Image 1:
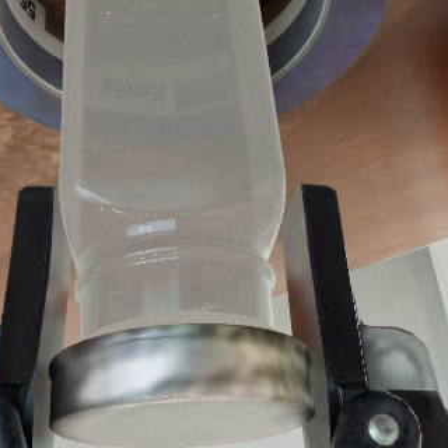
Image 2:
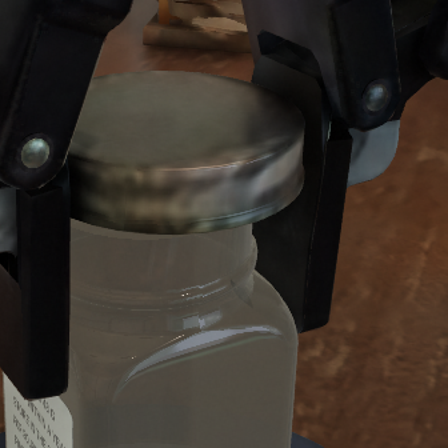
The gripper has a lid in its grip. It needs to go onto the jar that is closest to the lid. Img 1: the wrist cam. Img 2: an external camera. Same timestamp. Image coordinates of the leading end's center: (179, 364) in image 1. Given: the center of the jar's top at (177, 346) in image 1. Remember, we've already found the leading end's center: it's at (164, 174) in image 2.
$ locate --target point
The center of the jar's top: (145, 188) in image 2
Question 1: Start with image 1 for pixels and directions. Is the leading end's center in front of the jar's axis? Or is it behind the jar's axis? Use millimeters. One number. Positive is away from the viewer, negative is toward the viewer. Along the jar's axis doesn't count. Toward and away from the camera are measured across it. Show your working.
Image 1: leading end at (179, 364), jar at (177, 346)
Image 2: leading end at (164, 174), jar at (145, 188)
Let g be the gap along the axis, d the offset away from image 1's camera, and s the offset to the right in image 1
s ≈ 0.1 mm
In image 1 it looks 3.1 mm out along the axis: 0.96 g + 0.29 d = 3.1
In image 2 it looks 3.1 mm across the axis (right is positive): -0.52 d - 0.85 s = 3.1
Solving: g = 5.1 mm, d = -6.1 mm
Answer: -6.1
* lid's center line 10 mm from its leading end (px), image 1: (182, 423)
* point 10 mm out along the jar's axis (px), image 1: (180, 400)
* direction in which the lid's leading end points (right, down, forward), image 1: [-0.04, -0.87, 0.50]
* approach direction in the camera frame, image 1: [-0.05, -0.87, 0.50]
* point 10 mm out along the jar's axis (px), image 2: (145, 134)
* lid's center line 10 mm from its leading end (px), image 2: (165, 117)
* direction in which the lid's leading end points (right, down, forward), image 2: [0.01, 0.90, 0.44]
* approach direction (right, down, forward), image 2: [0.02, 0.90, 0.44]
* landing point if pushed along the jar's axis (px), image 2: (163, 202)
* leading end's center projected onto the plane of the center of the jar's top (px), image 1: (178, 336)
